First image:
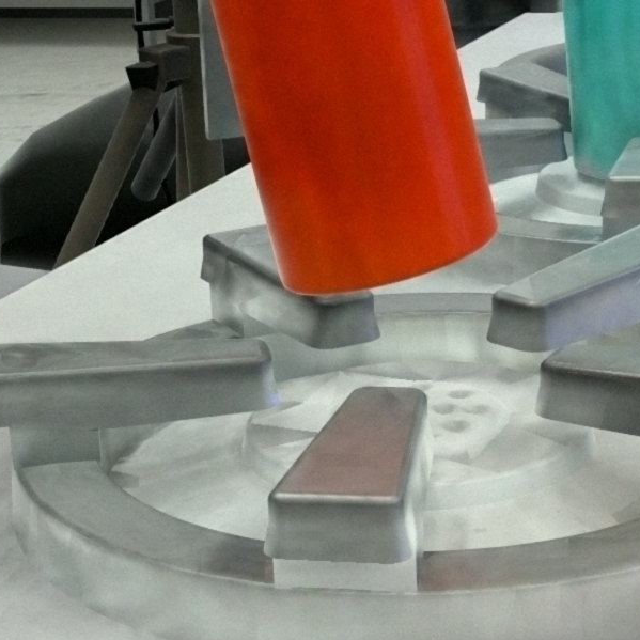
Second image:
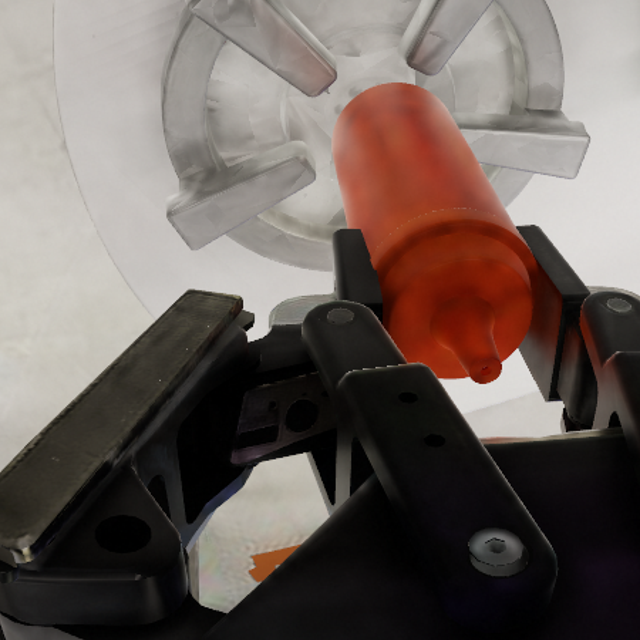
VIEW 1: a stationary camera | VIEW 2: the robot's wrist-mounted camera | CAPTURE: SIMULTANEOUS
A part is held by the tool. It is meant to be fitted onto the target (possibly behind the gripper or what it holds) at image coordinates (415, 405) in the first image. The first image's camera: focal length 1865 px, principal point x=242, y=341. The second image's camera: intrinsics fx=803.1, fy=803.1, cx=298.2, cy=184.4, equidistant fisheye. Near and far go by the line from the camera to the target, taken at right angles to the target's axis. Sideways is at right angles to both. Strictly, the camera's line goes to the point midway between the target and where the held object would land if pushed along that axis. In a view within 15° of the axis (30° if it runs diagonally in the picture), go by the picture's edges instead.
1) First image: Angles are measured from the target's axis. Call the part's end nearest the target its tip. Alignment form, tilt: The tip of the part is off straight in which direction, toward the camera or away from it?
The tip is off straight by 3° toward the camera.
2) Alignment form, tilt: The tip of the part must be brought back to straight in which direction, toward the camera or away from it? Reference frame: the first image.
The tip must be brought back 3° away from the camera.
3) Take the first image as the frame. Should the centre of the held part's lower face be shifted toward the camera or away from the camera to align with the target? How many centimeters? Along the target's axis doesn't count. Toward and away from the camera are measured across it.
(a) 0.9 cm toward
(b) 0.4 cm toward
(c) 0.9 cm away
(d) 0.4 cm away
b
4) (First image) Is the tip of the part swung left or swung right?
It's swung right.
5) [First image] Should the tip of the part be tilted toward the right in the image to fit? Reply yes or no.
no
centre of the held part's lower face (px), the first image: x=390, y=259
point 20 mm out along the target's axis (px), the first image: x=411, y=287
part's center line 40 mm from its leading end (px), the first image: x=326, y=16
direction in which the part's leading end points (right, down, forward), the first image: [0.27, 0.93, 0.24]
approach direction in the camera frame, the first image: [0.06, 0.95, 0.31]
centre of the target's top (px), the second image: x=372, y=115
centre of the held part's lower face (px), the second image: x=393, y=141
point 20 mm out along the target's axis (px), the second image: x=386, y=148
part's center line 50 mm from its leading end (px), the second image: x=423, y=212
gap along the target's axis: 2.4 cm
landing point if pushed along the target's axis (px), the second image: x=377, y=102
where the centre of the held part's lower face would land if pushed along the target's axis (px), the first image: x=395, y=398
